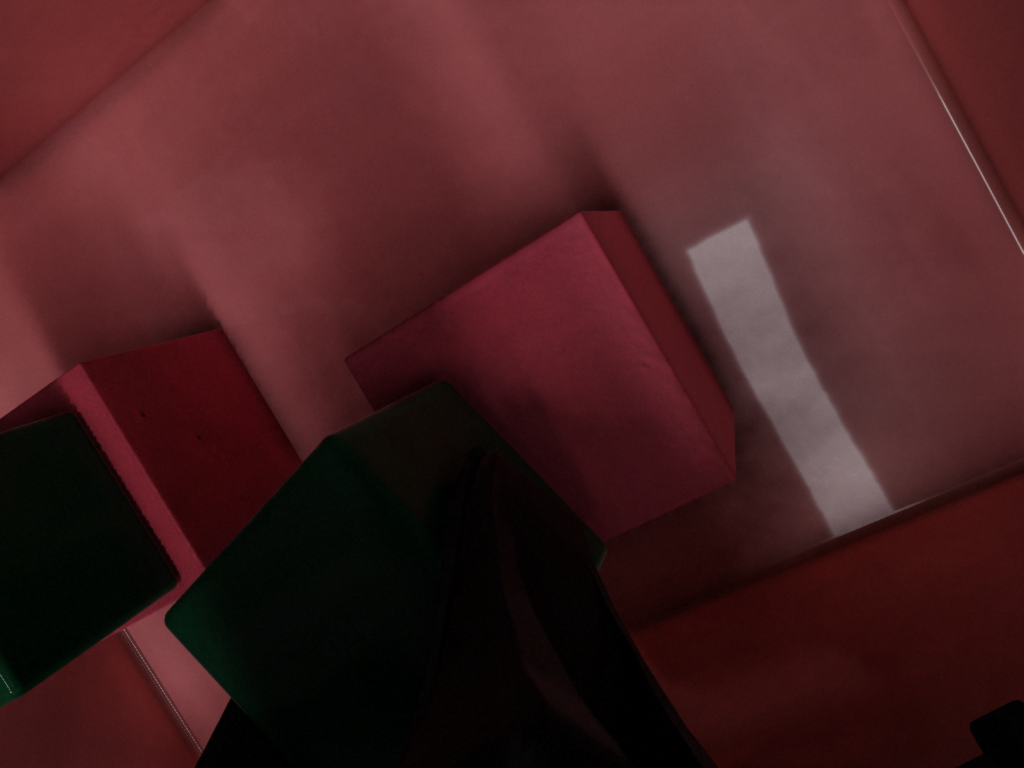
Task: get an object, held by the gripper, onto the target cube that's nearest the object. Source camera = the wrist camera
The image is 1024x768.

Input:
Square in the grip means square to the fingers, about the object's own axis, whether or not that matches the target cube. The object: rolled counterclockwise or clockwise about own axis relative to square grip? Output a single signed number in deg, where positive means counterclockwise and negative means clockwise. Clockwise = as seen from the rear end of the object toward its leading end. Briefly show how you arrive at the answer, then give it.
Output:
Across its leading end, its midline runs from (372,451) to (530,617)
Square in the fingers, that would run from (380,443) to (521,624)
So it's rolled about 6° counterclockwise
Answer: 6

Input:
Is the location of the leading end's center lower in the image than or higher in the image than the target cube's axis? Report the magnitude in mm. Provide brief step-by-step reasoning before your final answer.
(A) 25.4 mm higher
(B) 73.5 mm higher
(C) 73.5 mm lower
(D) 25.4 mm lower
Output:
Leading end at (451,533), target cube at (529,417)
Gap along the axis ≈ 3.0 mm
Pushed straight on, it lands at (455,528)
Its miss has a component of 116.9 px down in the image
Scale that way ≈ 4.6 px/mm
Offset = 116.9 / 4.6 = 25.4 mm
Answer: D

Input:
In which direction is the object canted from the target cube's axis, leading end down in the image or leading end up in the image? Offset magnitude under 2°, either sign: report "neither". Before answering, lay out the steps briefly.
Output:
Leading end at (451,533)
30 mm back along its center line: (391,594)
If it were straight, that would be at (396,596)
The difference has a component of 1.9 px up in the image
At about 5.25 px/mm, that's 1.9 / 5.25 = 0.4 mm
Its rear end leans asin(0.4 / 30) = 1° that way, so its leading end points down in the image
Answer: neither

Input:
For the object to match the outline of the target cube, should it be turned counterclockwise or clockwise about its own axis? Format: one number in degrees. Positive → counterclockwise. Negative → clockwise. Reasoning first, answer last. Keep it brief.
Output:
Across its leading end, its midline runs from (372,451) to (530,617)
Matched to the target cube, that would run from (393,434) to (507,631)
So it's rolled about 15° counterclockwise
Answer: -15

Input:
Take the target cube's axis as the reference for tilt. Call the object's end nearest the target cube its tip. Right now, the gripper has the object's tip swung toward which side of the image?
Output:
Right

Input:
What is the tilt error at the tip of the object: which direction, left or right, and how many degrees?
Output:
Right, 2°

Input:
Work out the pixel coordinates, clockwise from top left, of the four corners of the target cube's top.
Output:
(339,358), (581,207), (738,481), (483,601)

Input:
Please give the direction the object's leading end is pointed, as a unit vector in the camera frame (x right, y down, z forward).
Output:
[0.28, -0.19, 0.94]

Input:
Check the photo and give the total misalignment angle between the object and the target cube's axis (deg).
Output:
2°
